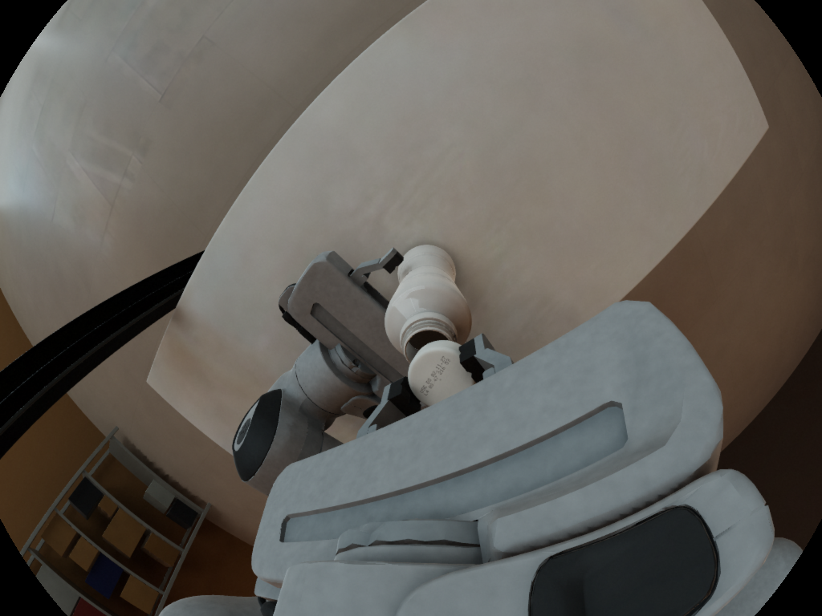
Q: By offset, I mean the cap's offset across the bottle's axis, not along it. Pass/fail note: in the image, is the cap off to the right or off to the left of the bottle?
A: Off to the right
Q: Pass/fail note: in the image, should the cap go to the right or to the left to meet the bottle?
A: To the left
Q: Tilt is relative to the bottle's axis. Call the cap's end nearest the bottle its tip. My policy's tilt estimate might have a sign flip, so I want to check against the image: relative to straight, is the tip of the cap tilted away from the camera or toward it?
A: The tip is tilted away from the camera.
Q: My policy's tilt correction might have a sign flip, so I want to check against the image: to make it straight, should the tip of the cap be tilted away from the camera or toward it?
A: The tip should be tilted toward the camera.
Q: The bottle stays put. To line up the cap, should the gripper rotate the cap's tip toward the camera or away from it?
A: Rotate the tip 12° toward the camera.
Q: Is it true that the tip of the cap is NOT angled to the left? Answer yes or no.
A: yes
